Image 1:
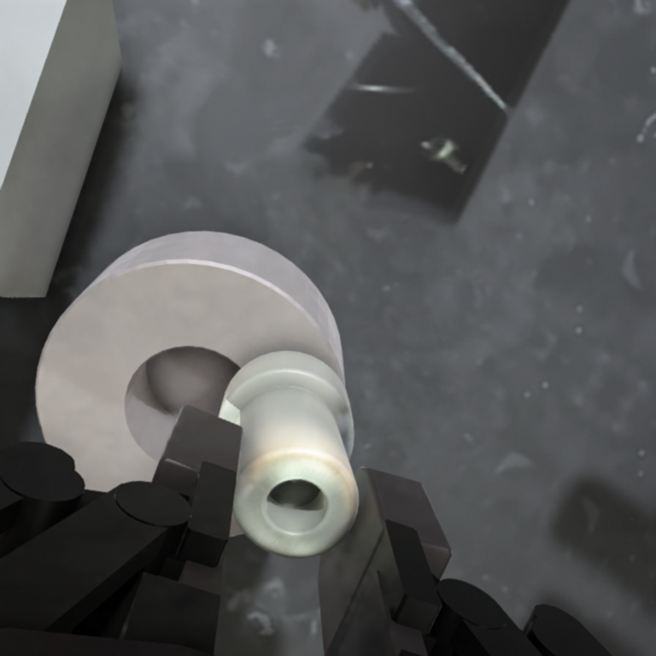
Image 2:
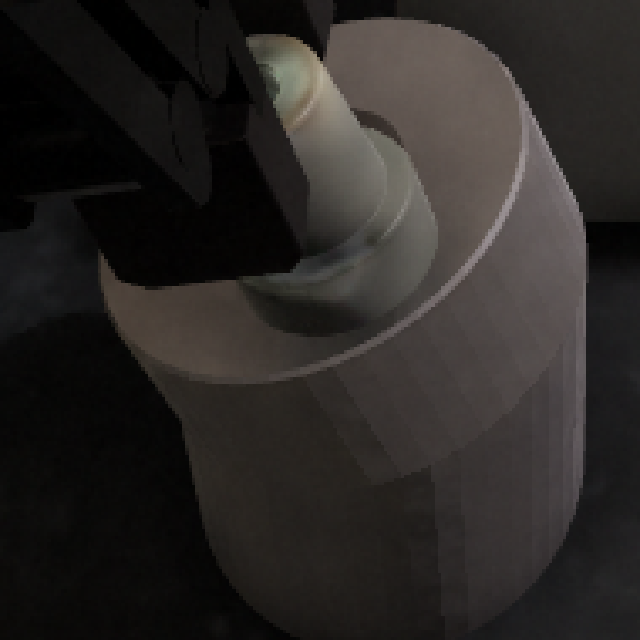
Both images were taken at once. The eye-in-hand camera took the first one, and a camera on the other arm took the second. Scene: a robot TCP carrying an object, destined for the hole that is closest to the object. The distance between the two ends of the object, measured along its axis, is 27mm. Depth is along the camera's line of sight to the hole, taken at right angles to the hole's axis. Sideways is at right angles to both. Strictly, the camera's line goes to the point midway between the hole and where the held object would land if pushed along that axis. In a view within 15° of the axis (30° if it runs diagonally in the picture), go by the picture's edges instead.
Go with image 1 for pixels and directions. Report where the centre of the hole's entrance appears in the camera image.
(191,410)
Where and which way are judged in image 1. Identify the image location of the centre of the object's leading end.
(285,413)
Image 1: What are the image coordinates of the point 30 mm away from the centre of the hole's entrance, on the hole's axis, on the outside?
(153,520)
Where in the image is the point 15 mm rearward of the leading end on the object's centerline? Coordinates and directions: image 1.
(285,452)
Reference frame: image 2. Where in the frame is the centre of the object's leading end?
(339,257)
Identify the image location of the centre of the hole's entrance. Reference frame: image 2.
(307,185)
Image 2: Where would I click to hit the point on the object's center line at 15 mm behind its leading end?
(296,155)
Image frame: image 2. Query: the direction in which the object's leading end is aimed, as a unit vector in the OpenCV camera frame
[0.24, 0.77, 0.59]
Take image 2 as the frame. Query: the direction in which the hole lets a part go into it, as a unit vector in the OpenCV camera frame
[0.35, 0.74, 0.58]
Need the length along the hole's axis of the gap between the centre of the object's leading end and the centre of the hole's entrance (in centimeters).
0.30
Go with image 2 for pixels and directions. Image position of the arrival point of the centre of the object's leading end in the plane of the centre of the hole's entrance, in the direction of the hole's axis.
(351,276)
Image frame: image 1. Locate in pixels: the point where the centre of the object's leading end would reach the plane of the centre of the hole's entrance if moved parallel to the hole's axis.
(286,405)
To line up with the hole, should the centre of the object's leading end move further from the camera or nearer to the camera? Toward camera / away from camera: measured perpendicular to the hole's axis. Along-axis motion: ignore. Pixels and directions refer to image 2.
further
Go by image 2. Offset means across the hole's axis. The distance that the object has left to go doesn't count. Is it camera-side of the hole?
Yes.
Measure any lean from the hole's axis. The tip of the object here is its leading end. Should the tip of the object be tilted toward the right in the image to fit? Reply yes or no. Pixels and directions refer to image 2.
yes
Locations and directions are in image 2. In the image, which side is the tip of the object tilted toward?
Left
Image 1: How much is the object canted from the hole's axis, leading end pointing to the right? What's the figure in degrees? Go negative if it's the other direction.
0
